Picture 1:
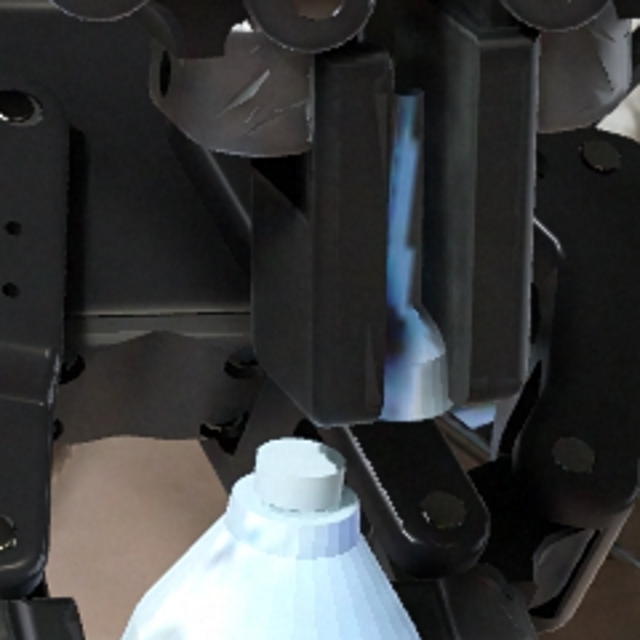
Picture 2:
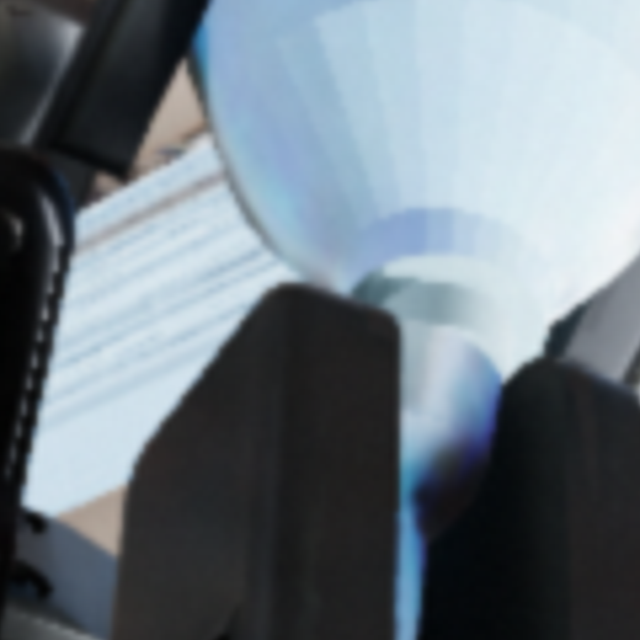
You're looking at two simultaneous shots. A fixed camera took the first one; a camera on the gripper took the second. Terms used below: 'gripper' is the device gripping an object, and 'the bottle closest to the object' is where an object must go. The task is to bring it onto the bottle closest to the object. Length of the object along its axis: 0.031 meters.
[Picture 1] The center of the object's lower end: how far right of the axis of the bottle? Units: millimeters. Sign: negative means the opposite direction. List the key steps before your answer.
Leading end at (390, 395), bottle at (301, 457)
Gap along the axis ≈ 9.6 mm
Pushed straight on, it lands at (378, 481)
Its miss has a component of 79.8 px right
Scale that way ≈ 9.93 px/mm
Offset = 79.8 / 9.93 = 8.0 mm
So: 8.0
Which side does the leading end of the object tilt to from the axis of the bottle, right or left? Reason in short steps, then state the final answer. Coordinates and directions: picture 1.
Leading end at (390, 395)
30 mm back along its center line: (412, 107)
If it were straight, that would be at (431, 111)
The difference has a component of 19.2 px left
At about 10.41 px/mm, that's 19.2 / 10.41 = 1.8 mm
Its rear end leans asin(1.8 / 30) = 3° that way, so its leading end points right
So: Right
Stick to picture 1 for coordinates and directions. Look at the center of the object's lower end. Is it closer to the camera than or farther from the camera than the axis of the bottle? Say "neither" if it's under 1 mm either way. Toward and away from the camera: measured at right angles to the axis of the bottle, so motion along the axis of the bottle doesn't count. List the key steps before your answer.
Picture 1: leading end at (390, 395), bottle at (301, 457)
Picture 2: leading end at (389, 395), bottle at (439, 377)
Let g be the gap along the axis, d the offset away from picture 1's camera, and s the offset to the right in picture 1
s ≈ 8.0 mm
In picture 1 it looks 7.3 mm out along the axis: 0.91 g + 0.42 d - 0.01 s = 7.3
In picture 2 it looks -2.7 mm across the axis (right is positive): -0.77 d - 0.64 s = -2.7
Solving: g = 9.6 mm, d = -3.1 mm
So: Closer
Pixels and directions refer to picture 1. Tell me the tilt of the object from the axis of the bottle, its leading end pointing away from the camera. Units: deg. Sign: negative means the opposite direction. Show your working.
If it were straight, the object would be seen about 66° from end-on
It's seen about 68° from end-on
Its rear end leans 68 - 66 = 2° farther from the camera, so its leading end points closer to the camera
So: -2
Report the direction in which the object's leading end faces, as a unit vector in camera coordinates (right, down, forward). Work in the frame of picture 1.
[-0.08, 0.92, 0.38]
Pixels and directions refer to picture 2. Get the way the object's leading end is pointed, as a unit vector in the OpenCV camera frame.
[0.09, -0.76, 0.64]
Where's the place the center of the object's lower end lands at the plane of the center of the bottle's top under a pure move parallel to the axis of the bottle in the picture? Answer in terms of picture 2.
(399, 278)
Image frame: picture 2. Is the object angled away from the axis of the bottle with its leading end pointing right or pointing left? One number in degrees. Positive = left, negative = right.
1
